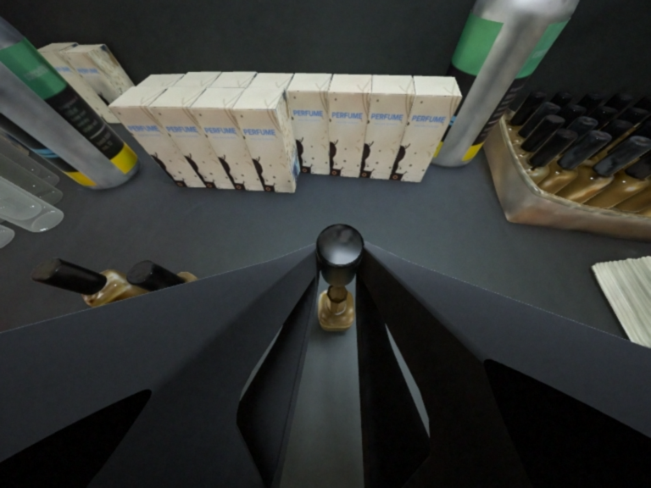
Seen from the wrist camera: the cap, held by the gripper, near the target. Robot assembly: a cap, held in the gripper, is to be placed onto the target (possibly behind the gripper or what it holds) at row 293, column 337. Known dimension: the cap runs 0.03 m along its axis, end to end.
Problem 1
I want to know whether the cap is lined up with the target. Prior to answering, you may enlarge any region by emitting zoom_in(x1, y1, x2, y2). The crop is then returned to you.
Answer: zoom_in(270, 200, 410, 340)
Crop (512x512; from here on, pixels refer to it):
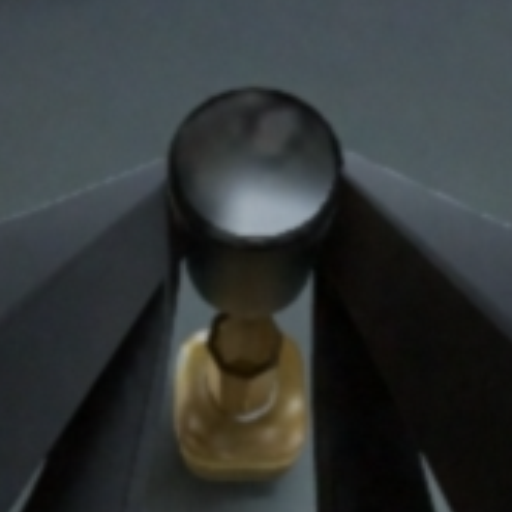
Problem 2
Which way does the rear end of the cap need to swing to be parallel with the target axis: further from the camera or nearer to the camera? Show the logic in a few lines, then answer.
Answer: Leading end at (248, 257)
20 mm back along its center line: (252, 200)
If it were straight, that would be at (253, 178)
The difference has a component of 21.6 px nearer to the camera
At about 8.76 px/mm, that's 21.6 / 8.76 = 2.5 mm
Its rear end leans asin(2.5 / 20) = 7° that way, so its leading end points further from the camera
=> further
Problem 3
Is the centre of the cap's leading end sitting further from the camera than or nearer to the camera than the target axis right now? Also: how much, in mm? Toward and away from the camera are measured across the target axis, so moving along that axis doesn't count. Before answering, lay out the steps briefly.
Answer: Leading end at (248, 257), target at (244, 340)
Gap along the axis ≈ 23.9 mm
Pushed straight on, it lands at (244, 319)
Its miss has a component of 21.1 px further from the camera
Scale that way ≈ 6.41 px/mm
Offset = 21.1 / 6.41 = 3.3 mm
=> further, 3.3 mm
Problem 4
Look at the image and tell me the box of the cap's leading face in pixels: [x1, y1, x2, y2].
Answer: [185, 198, 312, 320]
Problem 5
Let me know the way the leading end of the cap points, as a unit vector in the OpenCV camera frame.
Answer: [0.04, 0.41, 0.91]
